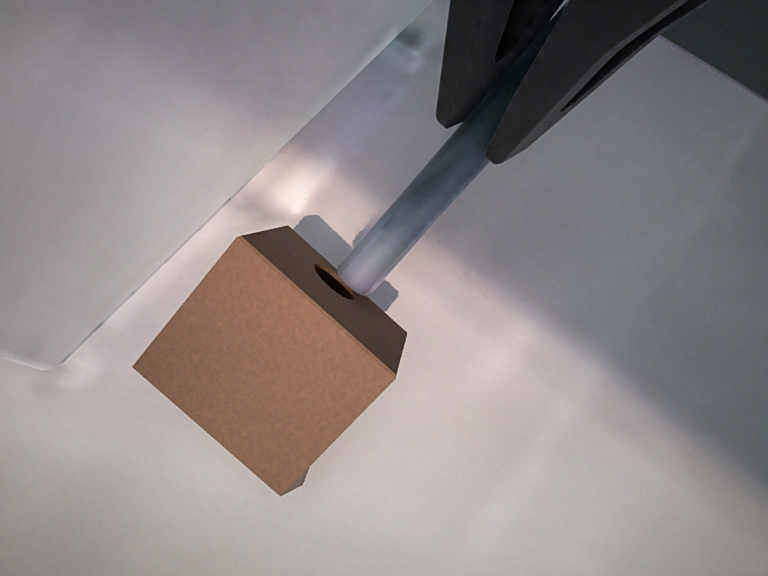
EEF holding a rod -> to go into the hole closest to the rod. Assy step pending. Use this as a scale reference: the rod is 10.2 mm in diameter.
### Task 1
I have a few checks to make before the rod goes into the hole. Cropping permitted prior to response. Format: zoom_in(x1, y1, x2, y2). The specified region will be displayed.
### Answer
zoom_in(290, 150, 470, 330)
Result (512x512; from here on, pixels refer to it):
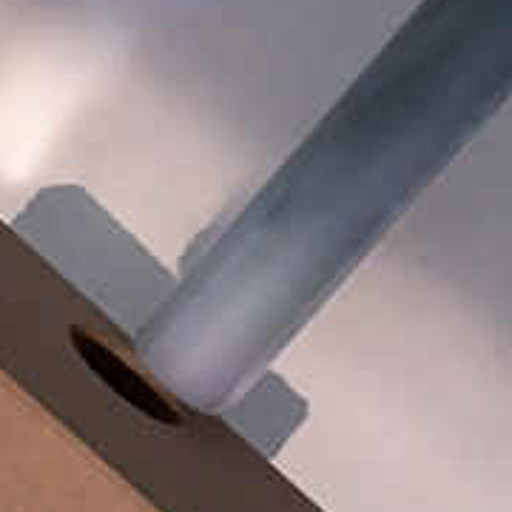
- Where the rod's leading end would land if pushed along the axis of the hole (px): (166, 389)
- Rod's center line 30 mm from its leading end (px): (419, 103)
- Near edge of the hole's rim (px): (112, 389)
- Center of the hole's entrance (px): (127, 374)
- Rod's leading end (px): (175, 378)
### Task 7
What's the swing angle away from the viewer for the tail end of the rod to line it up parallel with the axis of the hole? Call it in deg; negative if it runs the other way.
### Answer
1
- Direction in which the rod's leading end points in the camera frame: [-0.65, 0.72, 0.24]
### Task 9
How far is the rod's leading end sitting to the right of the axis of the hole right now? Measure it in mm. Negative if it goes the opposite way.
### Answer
3
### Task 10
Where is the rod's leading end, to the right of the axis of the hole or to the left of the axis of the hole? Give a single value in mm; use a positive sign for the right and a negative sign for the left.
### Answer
3
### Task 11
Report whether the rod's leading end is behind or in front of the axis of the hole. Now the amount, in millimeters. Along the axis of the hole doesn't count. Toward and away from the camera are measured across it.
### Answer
Behind, 5 mm
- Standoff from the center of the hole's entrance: 1 mm
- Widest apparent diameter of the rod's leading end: 123 px
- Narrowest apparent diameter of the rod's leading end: 34 px
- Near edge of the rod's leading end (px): (164, 392)
